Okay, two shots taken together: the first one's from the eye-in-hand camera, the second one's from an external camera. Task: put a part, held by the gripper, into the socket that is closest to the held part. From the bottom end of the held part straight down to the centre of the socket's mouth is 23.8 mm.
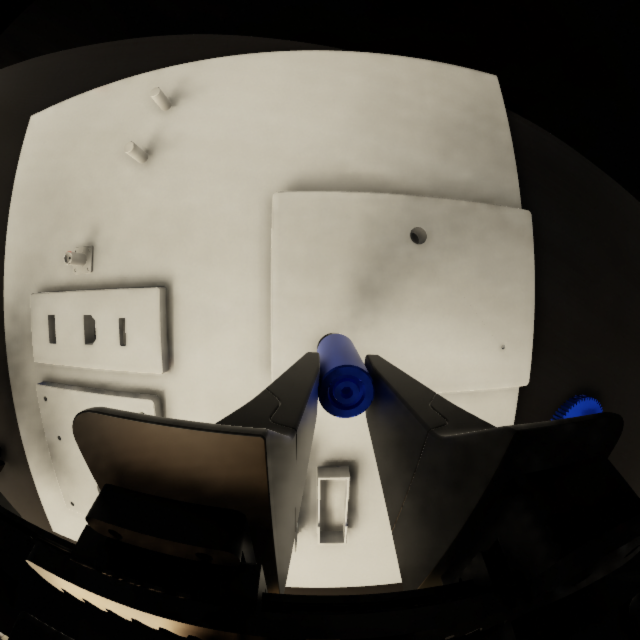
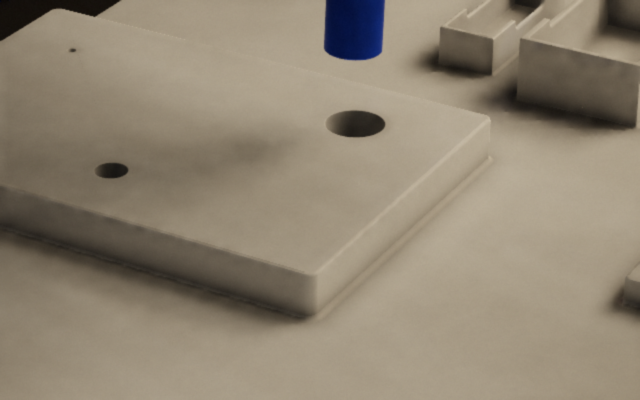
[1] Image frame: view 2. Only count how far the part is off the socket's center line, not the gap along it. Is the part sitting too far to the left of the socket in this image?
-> Yes
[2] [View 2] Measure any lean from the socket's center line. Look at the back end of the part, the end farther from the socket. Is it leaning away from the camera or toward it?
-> Away
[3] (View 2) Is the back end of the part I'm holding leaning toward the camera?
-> No.
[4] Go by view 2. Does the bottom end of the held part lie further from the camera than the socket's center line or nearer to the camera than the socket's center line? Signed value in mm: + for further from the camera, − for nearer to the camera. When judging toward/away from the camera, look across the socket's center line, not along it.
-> -2.4
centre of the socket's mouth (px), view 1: (334, 349)
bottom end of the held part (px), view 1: (336, 352)
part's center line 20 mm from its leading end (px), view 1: (339, 365)
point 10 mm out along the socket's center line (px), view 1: (335, 352)
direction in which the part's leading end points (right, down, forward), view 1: [-0.01, -0.14, 0.99]
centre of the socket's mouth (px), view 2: (355, 123)
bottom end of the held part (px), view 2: (352, 50)
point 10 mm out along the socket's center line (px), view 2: (355, 91)
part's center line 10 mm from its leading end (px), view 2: (354, 16)
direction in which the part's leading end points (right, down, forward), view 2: [-0.04, 0.91, 0.42]
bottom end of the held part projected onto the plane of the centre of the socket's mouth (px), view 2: (351, 127)
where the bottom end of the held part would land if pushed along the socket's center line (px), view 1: (333, 344)
